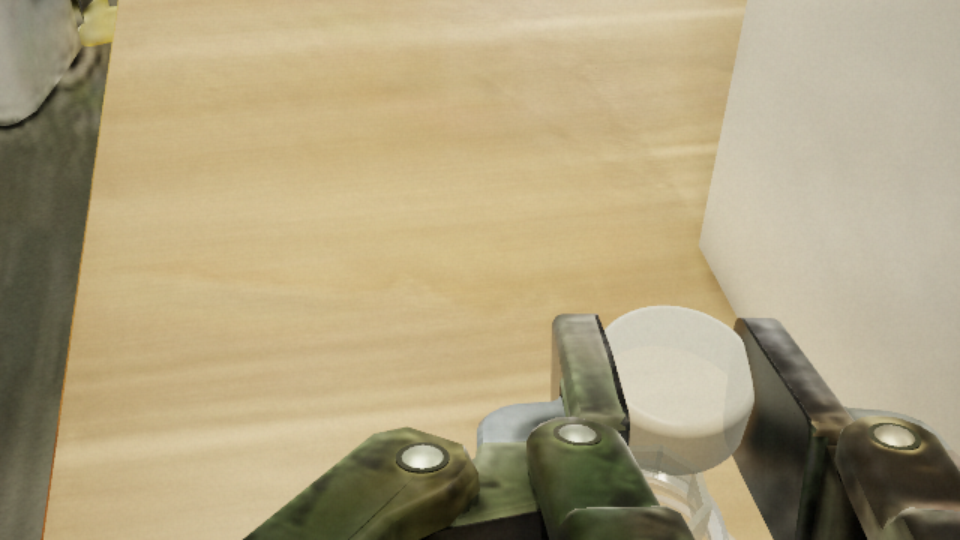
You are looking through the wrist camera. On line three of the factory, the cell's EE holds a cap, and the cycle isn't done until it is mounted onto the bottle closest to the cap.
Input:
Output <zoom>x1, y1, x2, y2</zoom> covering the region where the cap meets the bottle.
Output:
<zoom>470, 200, 810, 540</zoom>
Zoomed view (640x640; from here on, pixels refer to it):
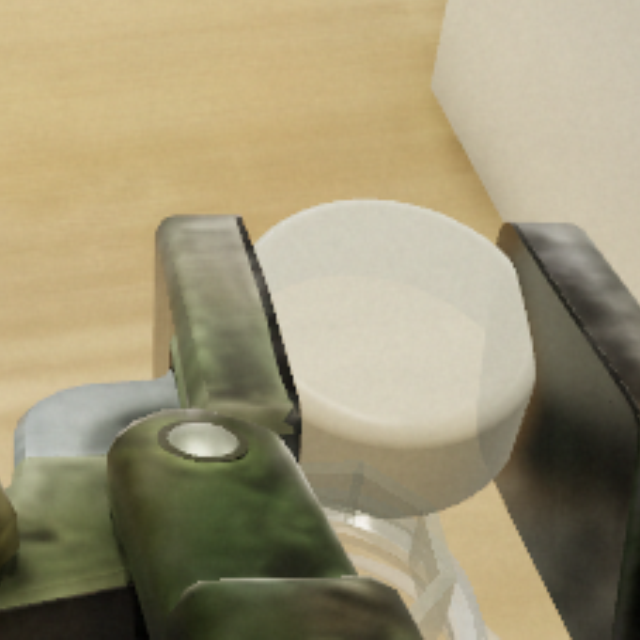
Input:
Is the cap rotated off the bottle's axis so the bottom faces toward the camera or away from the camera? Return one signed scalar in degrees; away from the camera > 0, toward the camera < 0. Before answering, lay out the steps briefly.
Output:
If it were straight, the cap would be seen about 43° from end-on
It's seen about 38° from end-on
Its upper end leans 43 - 38 = 5° toward the camera, so its bottom points away from the camera
Final answer: 5
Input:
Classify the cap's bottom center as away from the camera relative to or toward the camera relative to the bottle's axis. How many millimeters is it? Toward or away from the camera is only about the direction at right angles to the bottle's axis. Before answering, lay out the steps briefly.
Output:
Bottom at [368, 390], bottle at [340, 546]
Gap along the axis ≈ 13.9 mm
Pushed straight on, it lands at [347, 495]
Its miss has a component of 50.7 px away from the camera
Scale that way ≈ 8.89 px/mm
Offset = 50.7 / 8.89 = 5.7 mm
Final answer: away, 5.7 mm
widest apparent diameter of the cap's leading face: 306 px
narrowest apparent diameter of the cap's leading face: 236 px
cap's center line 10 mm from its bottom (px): [386, 316]
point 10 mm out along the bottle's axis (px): [355, 471]
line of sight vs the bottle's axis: 39 deg
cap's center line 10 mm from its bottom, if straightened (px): [385, 307]
